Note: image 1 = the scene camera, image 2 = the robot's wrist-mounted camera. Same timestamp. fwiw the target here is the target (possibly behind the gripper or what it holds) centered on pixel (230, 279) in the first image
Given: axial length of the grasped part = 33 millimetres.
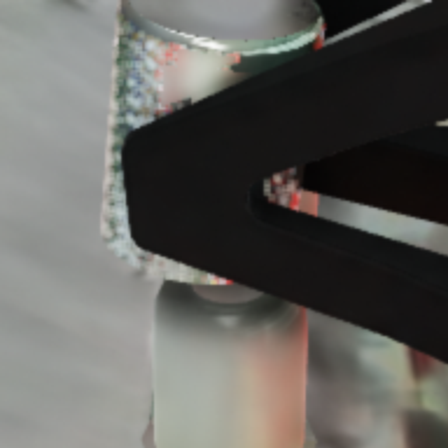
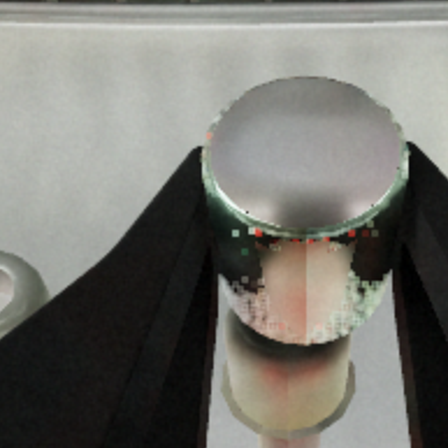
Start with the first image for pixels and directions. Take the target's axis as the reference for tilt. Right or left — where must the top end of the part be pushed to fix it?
It must be pushed to the left.
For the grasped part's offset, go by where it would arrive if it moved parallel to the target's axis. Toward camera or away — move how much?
3 mm toward the camera.
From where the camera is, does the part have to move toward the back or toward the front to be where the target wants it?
front
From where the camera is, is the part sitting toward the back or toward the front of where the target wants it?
back
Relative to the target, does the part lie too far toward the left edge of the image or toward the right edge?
It lies too far toward the left edge.
